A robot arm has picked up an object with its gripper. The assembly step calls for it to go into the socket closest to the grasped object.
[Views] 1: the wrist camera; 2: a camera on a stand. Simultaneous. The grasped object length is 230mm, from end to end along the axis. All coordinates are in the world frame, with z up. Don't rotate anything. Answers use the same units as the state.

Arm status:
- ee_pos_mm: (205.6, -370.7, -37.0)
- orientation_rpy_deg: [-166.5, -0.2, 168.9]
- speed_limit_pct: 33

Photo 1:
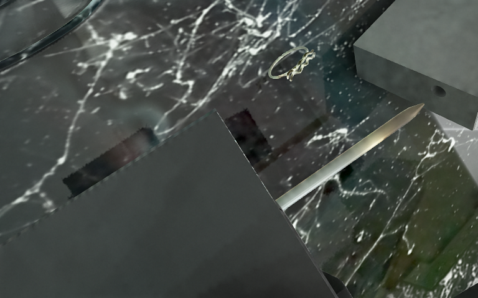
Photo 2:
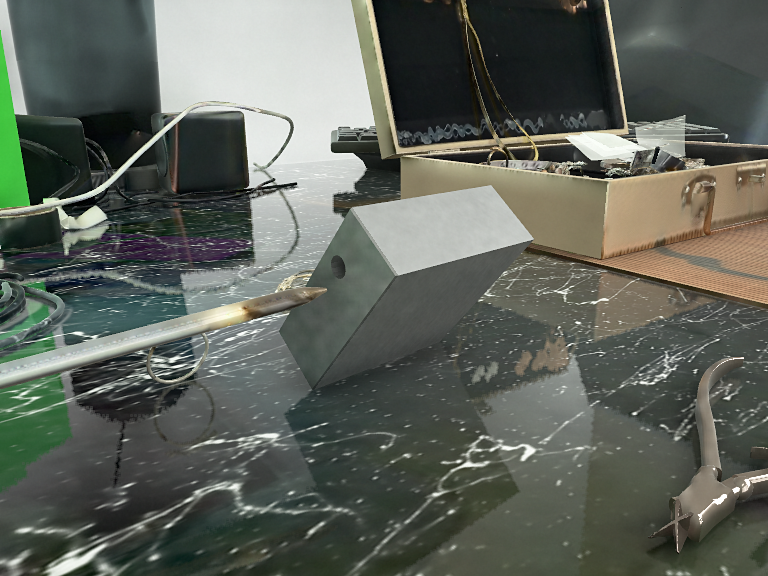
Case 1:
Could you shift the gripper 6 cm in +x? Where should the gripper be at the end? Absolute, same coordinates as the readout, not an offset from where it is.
(265.6, -370.7, -37.0)
